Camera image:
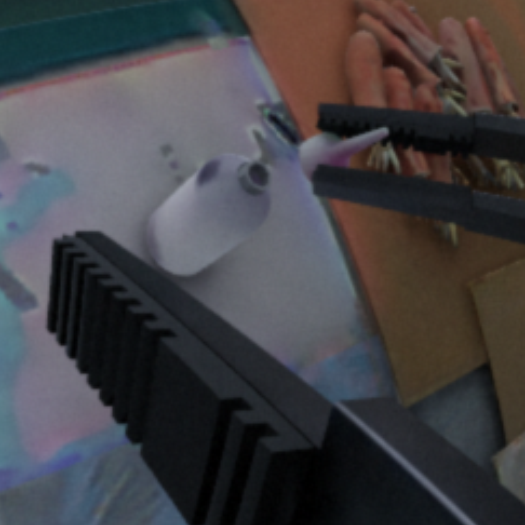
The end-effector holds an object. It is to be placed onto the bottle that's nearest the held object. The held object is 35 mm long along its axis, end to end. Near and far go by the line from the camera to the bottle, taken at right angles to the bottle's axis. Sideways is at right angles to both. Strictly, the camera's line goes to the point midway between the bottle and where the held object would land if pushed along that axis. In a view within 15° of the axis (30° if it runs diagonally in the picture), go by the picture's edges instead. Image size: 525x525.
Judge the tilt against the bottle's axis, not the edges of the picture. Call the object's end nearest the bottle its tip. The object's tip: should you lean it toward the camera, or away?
away
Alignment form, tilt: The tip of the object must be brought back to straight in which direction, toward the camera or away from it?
The tip must be brought back 9.2° away from the camera.
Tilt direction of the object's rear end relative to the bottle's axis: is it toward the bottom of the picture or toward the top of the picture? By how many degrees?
8.1 deg down
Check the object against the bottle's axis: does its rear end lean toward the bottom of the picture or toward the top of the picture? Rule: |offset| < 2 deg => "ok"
down
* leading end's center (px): (313, 163)
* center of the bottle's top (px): (258, 174)
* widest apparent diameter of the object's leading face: 48 px
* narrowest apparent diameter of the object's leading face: 26 px
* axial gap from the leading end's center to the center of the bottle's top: 28.2 mm
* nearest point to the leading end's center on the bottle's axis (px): (298, 146)
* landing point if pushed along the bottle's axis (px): (272, 190)
